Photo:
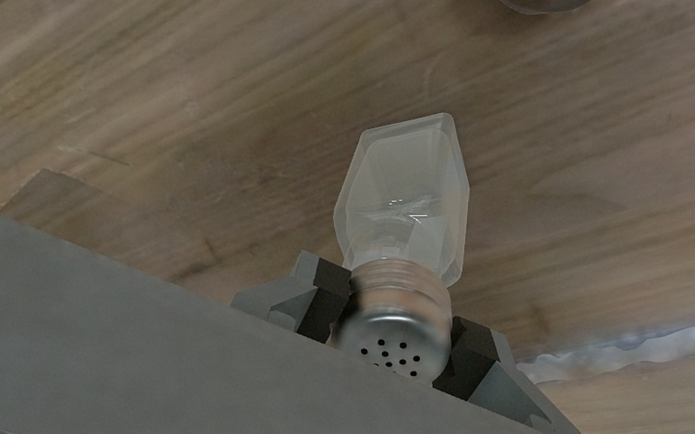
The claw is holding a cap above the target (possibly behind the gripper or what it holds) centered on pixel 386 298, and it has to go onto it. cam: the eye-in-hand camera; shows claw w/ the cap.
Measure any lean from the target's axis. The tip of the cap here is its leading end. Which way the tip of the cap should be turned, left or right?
It should be turned to the right.

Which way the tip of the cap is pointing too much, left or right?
It points too much to the left.

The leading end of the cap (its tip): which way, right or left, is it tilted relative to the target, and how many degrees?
Left, 5°

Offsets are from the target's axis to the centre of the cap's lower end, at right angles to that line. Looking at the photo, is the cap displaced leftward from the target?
No

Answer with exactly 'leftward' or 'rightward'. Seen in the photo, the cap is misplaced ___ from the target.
rightward

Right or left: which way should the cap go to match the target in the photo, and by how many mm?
Left, 2 mm
